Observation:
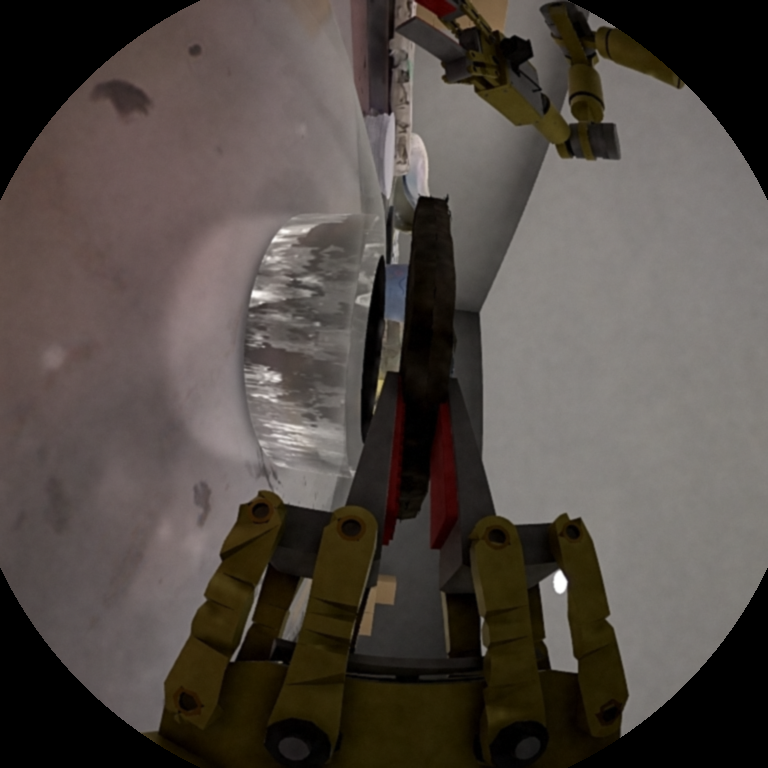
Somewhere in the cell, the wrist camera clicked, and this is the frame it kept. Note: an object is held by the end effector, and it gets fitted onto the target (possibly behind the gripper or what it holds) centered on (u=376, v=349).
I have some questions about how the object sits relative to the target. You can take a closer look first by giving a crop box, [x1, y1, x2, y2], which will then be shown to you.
[180, 210, 590, 620]
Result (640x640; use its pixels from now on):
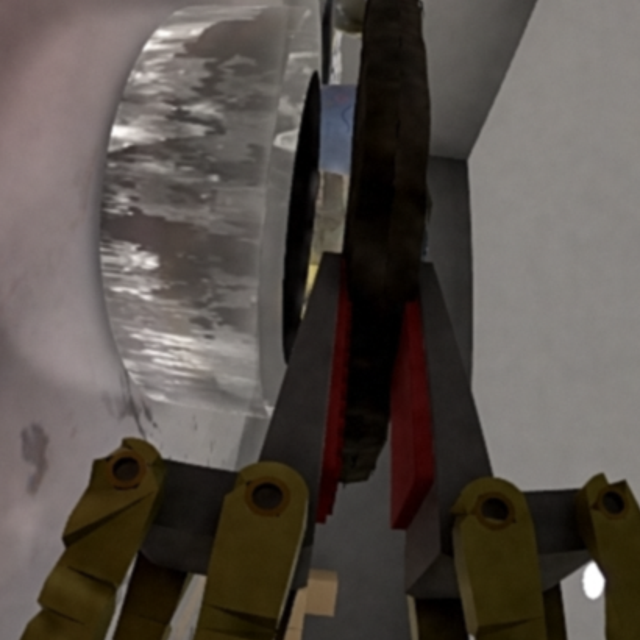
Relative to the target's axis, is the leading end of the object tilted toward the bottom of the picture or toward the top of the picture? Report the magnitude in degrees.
0°
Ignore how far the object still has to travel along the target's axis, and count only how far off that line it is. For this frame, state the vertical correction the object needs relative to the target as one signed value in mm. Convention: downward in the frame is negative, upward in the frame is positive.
+6.9 mm
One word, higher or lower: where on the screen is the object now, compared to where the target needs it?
lower
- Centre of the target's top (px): (306, 218)
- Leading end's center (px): (342, 237)
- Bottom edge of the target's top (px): (292, 360)
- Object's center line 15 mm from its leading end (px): (377, 241)
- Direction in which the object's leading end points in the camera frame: [-0.99, -0.10, 0.04]
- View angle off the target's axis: 85°
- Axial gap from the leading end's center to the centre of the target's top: 17.4 mm
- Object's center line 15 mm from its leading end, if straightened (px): (377, 241)
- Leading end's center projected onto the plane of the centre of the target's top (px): (301, 233)
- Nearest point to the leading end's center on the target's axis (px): (343, 222)
